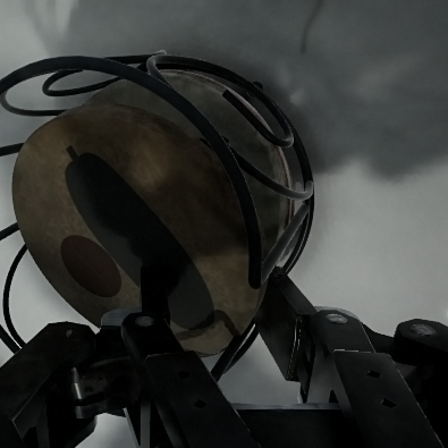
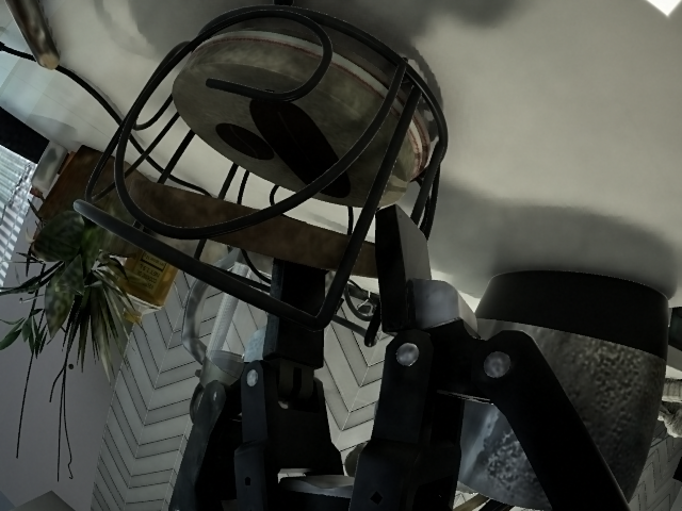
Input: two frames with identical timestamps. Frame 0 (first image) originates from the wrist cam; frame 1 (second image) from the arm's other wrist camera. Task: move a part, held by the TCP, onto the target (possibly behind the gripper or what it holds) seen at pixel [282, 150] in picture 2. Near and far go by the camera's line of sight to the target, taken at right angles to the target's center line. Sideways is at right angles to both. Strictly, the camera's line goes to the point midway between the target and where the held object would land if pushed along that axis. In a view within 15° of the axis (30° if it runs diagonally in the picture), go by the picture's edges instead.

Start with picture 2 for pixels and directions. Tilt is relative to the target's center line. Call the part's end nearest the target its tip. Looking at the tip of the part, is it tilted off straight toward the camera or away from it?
Toward

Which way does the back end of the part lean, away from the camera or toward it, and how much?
Away from the camera, 10.2 degrees.

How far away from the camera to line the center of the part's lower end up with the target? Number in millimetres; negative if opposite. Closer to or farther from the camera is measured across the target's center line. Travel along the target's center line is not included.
2

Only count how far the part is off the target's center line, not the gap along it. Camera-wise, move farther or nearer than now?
Farther

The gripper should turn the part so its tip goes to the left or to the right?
So the tip goes to the right.

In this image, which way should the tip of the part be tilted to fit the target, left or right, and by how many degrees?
Right, 8.7 degrees
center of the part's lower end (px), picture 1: (134, 238)
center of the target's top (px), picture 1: (154, 206)
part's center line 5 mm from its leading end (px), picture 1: (126, 245)
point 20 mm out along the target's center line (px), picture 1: (130, 223)
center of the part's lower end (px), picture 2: (267, 213)
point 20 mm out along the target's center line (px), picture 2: (261, 195)
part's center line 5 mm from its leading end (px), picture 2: (263, 226)
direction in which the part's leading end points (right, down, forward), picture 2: [0.27, -0.96, -0.05]
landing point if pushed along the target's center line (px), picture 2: (295, 153)
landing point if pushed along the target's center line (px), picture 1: (163, 215)

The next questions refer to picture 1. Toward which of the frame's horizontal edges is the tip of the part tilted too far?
Toward the top edge

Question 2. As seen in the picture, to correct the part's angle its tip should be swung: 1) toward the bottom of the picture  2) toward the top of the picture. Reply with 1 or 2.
1

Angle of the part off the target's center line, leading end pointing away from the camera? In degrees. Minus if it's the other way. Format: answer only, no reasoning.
-11.5

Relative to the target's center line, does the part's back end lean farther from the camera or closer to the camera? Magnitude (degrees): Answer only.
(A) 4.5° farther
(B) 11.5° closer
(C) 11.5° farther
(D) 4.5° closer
C
